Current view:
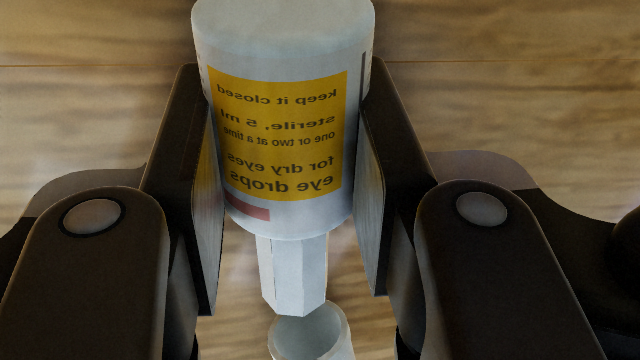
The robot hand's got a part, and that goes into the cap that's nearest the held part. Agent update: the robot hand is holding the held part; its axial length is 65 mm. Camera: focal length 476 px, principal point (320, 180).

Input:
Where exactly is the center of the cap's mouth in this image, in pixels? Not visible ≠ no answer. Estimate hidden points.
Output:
(306, 330)

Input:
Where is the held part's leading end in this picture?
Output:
(295, 288)

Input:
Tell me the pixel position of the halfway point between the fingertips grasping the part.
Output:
(286, 106)

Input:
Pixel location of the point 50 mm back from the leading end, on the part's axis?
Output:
(287, 95)

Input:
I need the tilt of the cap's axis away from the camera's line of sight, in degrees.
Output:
39°

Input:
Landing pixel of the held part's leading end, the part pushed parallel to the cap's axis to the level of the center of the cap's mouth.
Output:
(307, 320)

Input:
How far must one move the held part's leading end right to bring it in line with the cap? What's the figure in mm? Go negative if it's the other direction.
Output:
-0.9

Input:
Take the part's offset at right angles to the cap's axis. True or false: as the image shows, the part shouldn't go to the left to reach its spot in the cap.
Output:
False

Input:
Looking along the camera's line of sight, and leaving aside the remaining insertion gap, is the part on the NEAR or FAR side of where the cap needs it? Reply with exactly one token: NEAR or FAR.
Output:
FAR

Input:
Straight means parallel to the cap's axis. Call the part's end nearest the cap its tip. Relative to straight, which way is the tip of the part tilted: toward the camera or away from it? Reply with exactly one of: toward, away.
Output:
away

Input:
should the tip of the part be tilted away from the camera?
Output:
no
